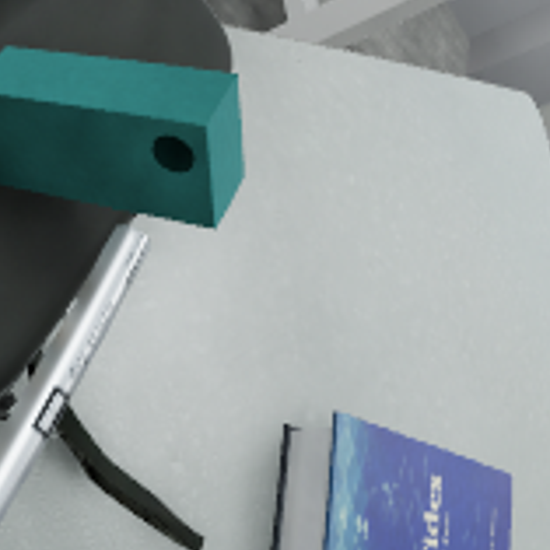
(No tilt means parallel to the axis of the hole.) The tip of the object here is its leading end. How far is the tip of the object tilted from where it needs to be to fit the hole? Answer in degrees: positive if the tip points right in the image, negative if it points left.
-4.8°

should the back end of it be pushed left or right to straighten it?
left

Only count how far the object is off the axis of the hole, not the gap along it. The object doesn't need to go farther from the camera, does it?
No, it doesn't.

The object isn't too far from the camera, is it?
Yes, it is.

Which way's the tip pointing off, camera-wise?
Toward the camera.

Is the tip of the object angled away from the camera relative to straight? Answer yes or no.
no

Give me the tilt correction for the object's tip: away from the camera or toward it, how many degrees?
Away from the camera, 7.8°
